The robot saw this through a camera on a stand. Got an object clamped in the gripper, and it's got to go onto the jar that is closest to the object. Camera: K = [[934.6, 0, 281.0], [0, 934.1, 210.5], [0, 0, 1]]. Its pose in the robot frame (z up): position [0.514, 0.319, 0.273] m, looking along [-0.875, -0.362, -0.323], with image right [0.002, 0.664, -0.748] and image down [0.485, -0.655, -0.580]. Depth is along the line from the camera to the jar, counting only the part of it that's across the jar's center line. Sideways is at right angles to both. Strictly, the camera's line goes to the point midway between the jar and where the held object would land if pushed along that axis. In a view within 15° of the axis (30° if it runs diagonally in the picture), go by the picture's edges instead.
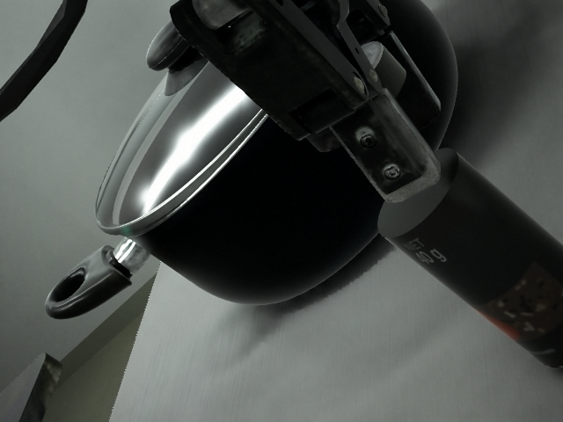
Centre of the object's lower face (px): (360, 109)
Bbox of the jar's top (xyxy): [377, 147, 458, 237]
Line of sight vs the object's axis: 73 degrees
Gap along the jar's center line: 37.6 mm
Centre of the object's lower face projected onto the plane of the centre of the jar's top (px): (435, 173)
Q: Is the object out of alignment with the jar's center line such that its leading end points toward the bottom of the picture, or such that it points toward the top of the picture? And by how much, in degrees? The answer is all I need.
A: 6 degrees down
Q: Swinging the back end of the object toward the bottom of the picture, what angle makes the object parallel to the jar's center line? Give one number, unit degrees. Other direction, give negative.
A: +6
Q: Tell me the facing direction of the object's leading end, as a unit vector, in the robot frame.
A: [0.04, -0.10, -0.99]
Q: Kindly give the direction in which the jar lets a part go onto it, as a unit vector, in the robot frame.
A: [0.00, 0.00, -1.00]
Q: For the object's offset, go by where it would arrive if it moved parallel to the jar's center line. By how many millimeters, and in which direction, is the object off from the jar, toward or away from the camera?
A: 2.2 mm toward the camera
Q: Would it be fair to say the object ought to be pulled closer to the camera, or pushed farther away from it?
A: pushed
